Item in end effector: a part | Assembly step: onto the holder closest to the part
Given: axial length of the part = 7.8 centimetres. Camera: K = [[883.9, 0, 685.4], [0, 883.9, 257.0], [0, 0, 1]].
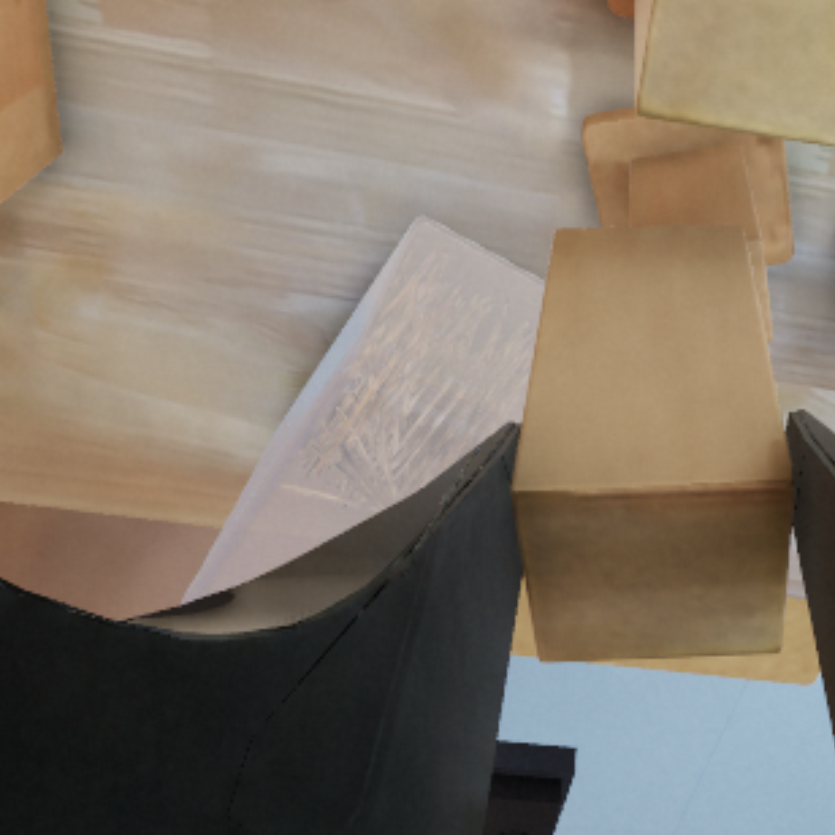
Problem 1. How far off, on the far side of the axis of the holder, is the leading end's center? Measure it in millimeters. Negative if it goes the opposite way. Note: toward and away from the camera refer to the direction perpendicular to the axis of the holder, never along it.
-2.7
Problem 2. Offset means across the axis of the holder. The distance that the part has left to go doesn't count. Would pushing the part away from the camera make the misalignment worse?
No
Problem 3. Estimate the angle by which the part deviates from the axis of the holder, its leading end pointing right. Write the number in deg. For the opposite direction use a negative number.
0
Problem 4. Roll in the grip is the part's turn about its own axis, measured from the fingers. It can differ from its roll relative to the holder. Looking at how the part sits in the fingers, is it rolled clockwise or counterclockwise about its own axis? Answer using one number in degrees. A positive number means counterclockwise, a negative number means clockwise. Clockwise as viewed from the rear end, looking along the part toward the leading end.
-1
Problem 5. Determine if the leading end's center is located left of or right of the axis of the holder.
Left
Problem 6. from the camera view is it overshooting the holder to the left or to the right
to the left
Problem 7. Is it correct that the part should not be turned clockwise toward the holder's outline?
Yes
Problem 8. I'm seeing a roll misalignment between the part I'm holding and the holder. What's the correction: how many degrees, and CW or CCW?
8° CCW
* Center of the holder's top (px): [703, 302]
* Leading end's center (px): [651, 304]
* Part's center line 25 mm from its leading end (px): [653, 371]
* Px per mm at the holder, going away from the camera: 3.4
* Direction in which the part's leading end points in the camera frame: [-0.05, -0.52, 0.85]
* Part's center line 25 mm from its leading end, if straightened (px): [653, 374]
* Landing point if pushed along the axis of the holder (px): [651, 296]
